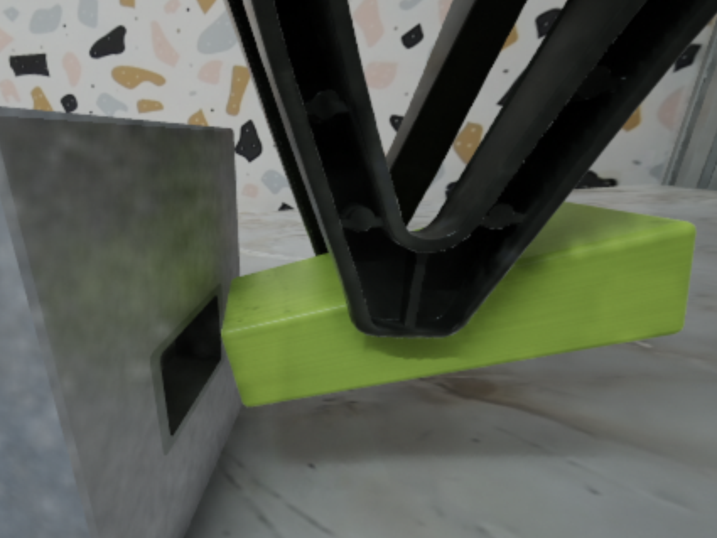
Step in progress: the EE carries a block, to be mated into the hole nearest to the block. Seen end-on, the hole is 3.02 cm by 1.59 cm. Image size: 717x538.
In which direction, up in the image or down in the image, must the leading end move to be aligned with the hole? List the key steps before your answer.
Leading end at (235, 335), hole at (197, 357)
Gap along the axis ≈ 6.5 mm
Pushed straight in, it lands at (204, 333)
Its miss has a component of 24.4 px up in the image
Scale that way ≈ 5.06 px/mm
Offset = 24.4 / 5.06 = 4.8 mm
Final answer: down
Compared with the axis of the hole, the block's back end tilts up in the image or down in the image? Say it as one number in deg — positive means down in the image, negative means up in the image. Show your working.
Leading end at (235, 335)
50 mm back along its center line: (539, 267)
If it were straight, that would be at (567, 358)
The difference has a component of 93.8 px up in the image
At about 6.49 px/mm, that's 93.8 / 6.49 = 14.5 mm
Its back end leans asin(14.5 / 50) = 17° that way, so its leading end points down in the image
Final answer: -17
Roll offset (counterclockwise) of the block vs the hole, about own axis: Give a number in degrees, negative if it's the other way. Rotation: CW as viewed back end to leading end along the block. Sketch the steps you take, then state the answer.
Across its leading end, its midline runs from (224, 300) to (245, 368)
Matched to the hole, that would run from (224, 299) to (245, 369)
So it's rolled about 2° counterclockwise
Final answer: 2
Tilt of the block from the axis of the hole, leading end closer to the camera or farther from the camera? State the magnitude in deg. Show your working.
If it were straight, the block would be seen about 75° from end-on
It's seen about 81° from end-on
Its back end leans 81 - 75 = 6° farther from the camera, so its leading end points closer to the camera
Final answer: 6° closer
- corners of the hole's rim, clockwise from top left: (217, 293), (221, 357), (170, 439), (159, 356)
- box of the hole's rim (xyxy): [159, 293, 221, 439]
